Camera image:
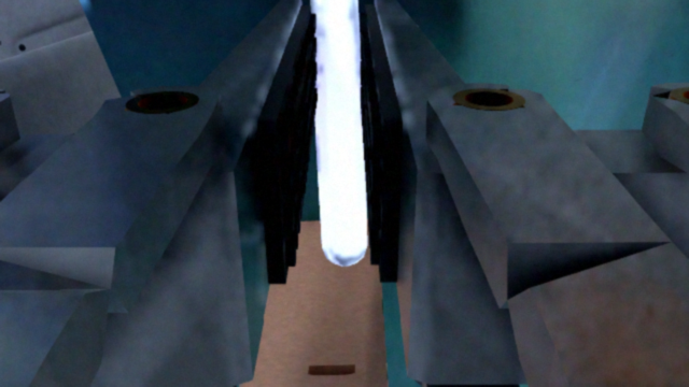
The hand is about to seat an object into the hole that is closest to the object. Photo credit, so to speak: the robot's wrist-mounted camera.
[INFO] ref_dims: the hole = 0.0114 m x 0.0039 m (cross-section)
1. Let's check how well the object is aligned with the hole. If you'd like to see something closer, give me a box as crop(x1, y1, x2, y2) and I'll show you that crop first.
crop(190, 47, 530, 387)
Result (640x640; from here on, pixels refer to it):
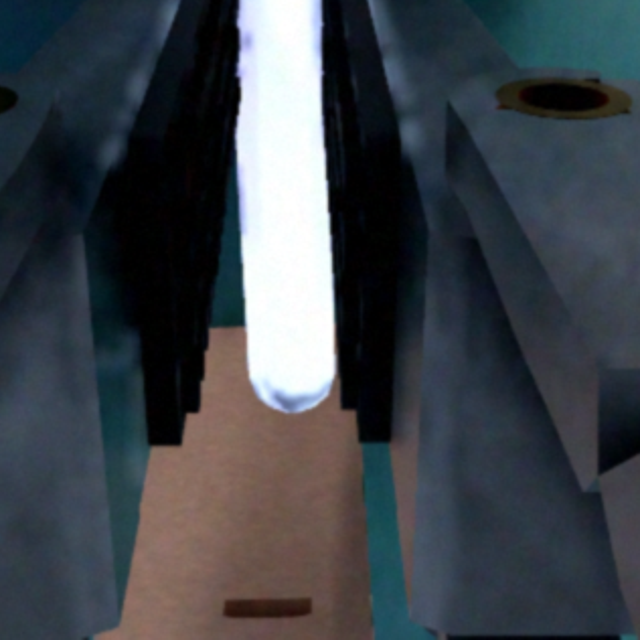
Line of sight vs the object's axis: 70°

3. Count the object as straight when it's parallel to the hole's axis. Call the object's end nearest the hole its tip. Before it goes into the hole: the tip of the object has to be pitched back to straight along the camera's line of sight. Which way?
Away from the lens

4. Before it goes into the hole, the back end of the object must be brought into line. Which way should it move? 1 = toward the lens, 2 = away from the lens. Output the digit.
1

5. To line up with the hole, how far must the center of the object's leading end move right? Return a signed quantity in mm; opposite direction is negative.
-5

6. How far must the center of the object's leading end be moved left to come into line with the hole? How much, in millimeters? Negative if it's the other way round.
5
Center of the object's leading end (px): x=293, y=409
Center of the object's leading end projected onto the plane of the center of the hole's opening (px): x=303, y=595
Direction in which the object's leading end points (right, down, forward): [0.04, 0.97, 0.23]

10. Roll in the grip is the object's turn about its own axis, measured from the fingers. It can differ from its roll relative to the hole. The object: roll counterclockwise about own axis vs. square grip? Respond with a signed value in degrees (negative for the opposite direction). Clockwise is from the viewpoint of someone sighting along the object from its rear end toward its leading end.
0
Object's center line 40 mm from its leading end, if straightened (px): x=276, y=85

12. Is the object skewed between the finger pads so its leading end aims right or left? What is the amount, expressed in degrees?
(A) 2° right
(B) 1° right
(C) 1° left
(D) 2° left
A
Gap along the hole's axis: 28 mm

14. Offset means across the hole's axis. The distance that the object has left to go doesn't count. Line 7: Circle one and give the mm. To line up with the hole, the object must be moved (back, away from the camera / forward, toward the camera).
Forward, toward the camera, 2 mm

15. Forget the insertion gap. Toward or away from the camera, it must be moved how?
Toward the camera
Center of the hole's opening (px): x=267, y=608
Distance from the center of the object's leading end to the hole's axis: 5 mm
